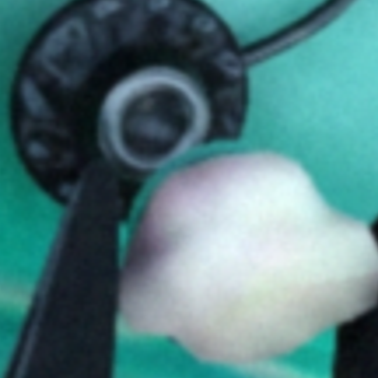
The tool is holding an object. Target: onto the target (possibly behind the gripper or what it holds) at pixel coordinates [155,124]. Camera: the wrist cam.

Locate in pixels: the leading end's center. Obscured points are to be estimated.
[225, 232]

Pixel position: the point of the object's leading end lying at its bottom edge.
[224, 321]

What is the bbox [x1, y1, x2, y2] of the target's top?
[97, 66, 211, 182]

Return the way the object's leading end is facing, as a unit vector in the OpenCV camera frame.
[-0.17, -0.24, 0.96]

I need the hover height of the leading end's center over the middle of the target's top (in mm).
33.6 mm

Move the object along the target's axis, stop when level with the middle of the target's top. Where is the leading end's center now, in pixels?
[147, 148]

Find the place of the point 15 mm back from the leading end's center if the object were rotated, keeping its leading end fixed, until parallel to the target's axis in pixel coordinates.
[272, 284]

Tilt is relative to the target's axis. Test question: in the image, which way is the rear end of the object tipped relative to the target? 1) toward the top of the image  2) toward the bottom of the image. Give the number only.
2

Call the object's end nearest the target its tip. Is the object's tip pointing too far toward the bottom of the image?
No

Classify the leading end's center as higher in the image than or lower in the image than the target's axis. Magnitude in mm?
Lower, 3.7 mm

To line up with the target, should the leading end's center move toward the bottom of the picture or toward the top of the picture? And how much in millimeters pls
Up, 3.7 mm

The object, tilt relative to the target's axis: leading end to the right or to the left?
Right

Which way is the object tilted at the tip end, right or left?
Right

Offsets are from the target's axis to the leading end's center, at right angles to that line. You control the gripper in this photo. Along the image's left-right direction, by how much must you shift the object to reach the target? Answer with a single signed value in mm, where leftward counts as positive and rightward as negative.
-1.4 mm
